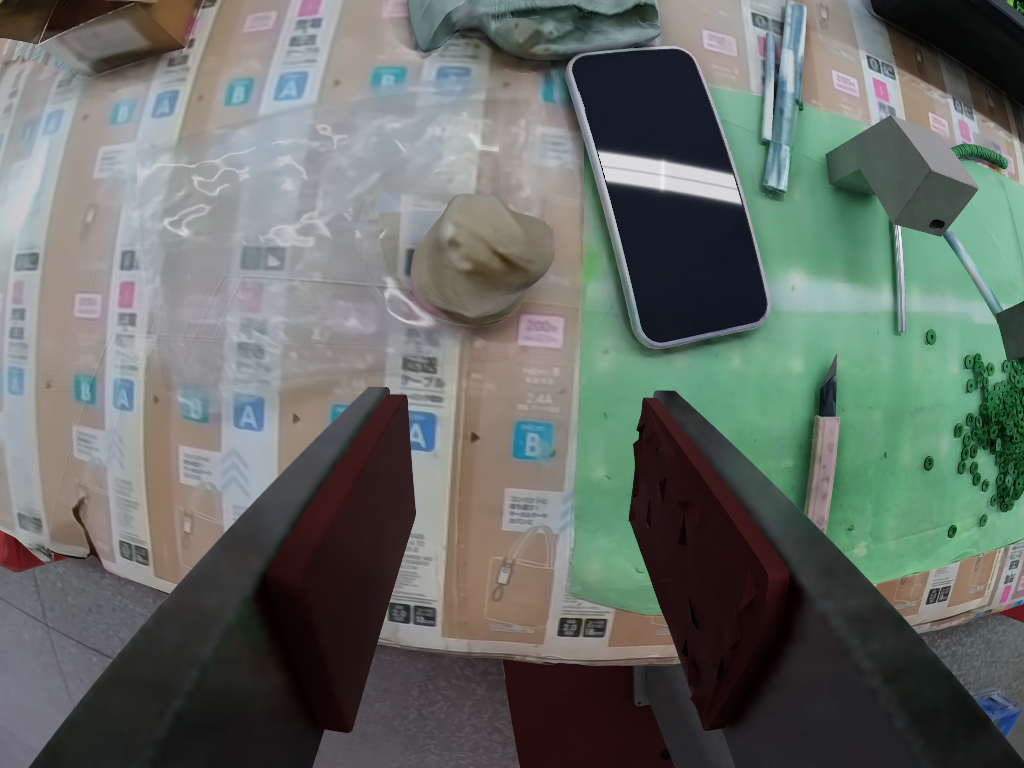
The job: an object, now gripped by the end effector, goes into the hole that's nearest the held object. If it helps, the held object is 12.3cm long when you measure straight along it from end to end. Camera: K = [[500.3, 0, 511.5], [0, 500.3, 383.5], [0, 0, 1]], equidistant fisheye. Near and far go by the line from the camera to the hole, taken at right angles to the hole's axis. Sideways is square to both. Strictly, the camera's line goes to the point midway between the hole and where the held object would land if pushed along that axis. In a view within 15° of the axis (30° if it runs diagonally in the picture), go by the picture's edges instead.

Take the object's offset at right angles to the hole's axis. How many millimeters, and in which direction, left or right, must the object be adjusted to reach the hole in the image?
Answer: 2.8 mm, left
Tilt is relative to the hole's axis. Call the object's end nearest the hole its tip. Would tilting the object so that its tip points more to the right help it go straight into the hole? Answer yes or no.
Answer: yes
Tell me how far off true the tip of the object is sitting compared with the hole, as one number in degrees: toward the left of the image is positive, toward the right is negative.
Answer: 6°
